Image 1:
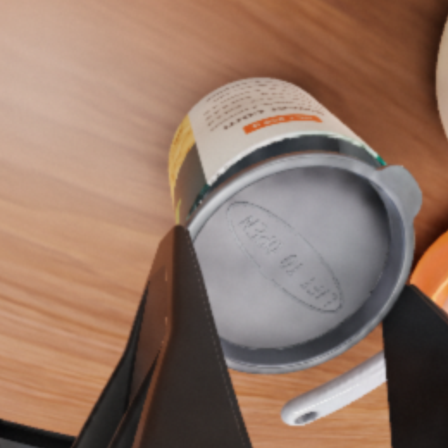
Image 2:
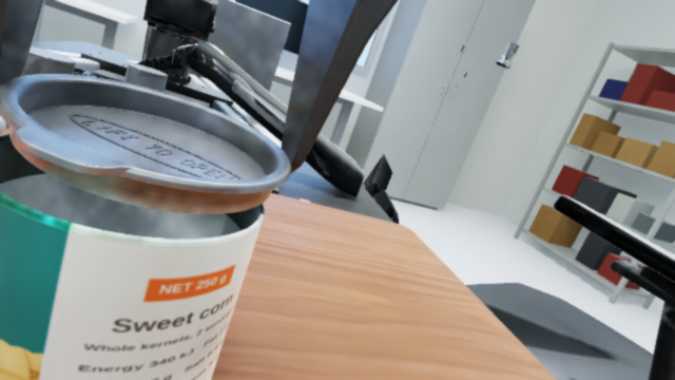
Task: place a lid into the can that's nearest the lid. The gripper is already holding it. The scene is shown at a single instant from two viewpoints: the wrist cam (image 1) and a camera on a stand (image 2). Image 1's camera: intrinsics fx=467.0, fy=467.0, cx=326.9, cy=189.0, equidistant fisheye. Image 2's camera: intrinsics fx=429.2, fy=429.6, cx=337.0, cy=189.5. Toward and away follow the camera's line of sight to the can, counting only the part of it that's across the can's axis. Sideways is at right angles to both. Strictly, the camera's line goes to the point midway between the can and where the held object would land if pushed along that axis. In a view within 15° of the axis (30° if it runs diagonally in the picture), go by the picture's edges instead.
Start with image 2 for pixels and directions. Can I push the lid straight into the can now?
Not yet. Swing the lid's rear end 3.4° further from the camera, pivoting on its leading end. Shift the lid 2.7 mm to the left and 3.3 mm nearer to the camera. Then slide it straight in.
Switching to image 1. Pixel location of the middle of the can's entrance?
[298, 243]
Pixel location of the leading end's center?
[291, 262]
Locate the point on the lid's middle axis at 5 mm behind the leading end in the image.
[297, 272]
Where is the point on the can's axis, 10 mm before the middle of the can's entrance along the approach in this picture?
[310, 264]
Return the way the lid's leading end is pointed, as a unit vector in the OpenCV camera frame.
[-0.38, -0.39, 0.84]
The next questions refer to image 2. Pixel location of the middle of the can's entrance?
[139, 176]
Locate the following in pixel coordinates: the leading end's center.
[156, 155]
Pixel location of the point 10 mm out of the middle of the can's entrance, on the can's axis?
[148, 138]
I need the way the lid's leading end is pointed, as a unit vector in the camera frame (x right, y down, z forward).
[-0.36, 0.88, 0.30]
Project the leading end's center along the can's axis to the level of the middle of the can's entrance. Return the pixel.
[152, 175]
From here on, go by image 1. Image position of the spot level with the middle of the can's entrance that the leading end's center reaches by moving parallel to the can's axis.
[285, 250]
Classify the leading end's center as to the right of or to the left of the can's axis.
left
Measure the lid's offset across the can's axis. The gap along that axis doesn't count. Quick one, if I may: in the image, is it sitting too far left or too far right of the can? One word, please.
left
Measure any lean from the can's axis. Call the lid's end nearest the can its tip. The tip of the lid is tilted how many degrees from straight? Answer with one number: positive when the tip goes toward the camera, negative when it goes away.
-2.6°
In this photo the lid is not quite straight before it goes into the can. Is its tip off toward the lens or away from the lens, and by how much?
Away from the lens, 2.6°
